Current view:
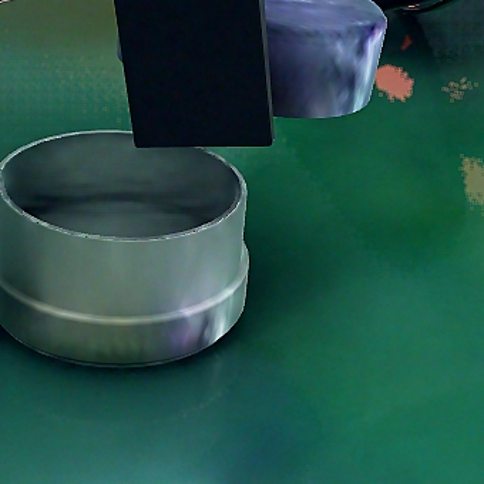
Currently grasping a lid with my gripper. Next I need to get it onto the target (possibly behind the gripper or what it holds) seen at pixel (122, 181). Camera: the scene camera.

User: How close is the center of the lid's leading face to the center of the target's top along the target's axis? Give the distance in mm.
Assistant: 22.4 mm

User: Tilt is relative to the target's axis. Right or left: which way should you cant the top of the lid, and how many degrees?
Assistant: Left, 5 degrees

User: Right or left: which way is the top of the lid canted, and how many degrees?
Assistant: Right, 5 degrees

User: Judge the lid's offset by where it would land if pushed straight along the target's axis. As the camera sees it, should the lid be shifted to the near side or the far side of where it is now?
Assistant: the near side

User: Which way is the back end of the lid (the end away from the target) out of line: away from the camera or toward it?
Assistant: Away from the camera

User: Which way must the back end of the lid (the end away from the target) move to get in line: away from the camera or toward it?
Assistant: Toward it

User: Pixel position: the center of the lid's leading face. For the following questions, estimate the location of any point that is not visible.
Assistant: x=245, y=69

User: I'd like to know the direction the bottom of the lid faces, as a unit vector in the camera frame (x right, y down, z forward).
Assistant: [-0.21, 0.89, 0.39]

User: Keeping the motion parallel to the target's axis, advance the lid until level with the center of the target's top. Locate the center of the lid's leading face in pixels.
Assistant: x=237, y=153
